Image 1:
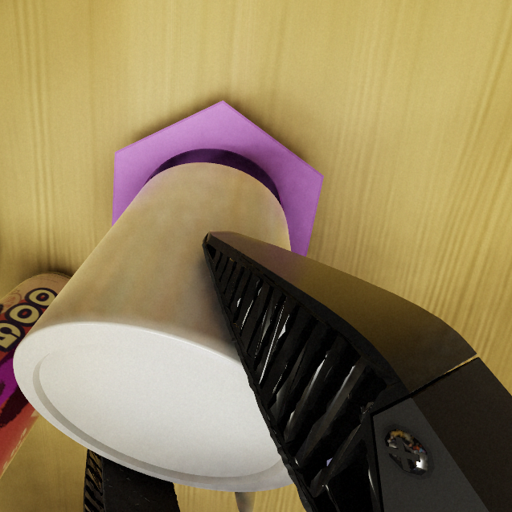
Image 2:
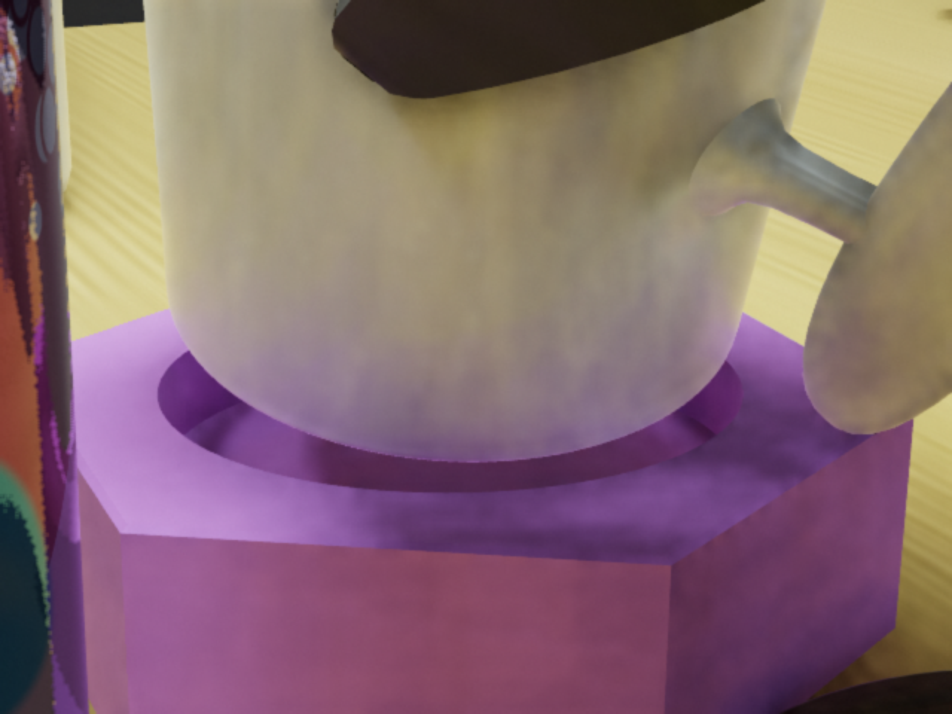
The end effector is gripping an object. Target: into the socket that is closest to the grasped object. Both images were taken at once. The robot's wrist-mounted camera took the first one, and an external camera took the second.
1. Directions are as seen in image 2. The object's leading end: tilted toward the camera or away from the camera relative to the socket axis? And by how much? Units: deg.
18° away

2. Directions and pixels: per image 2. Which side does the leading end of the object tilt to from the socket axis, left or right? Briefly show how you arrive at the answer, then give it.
Leading end at [453, 290]
30 mm back along its center line: [474, 99]
If it were straight, that would be at [455, 72]
The difference has a component of 18.2 px right
At about 7.73 px/mm, that's 18.2 / 7.73 = 2.4 mm
Its back end leans asin(2.4 / 30) = 5° that way, so its leading end points left
Answer: left

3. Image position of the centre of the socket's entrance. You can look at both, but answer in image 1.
[207, 220]

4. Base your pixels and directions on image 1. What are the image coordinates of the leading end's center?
[206, 228]

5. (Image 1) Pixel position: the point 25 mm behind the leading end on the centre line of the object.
[198, 262]

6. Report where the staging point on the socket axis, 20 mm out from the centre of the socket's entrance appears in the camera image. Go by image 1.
[205, 233]

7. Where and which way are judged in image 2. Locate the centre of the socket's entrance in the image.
[451, 381]

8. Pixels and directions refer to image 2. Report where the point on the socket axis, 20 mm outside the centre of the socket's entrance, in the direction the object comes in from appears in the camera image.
[453, 242]

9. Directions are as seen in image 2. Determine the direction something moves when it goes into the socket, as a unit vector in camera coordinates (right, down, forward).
[-0.01, 0.94, 0.33]

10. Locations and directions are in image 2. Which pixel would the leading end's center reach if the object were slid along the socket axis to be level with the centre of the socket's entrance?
[452, 380]

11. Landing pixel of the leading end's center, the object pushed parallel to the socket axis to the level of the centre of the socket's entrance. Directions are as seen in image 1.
[208, 220]

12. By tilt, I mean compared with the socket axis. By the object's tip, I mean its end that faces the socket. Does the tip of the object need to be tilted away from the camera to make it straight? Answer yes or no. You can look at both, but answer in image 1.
yes

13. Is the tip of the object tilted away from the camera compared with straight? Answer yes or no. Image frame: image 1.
no
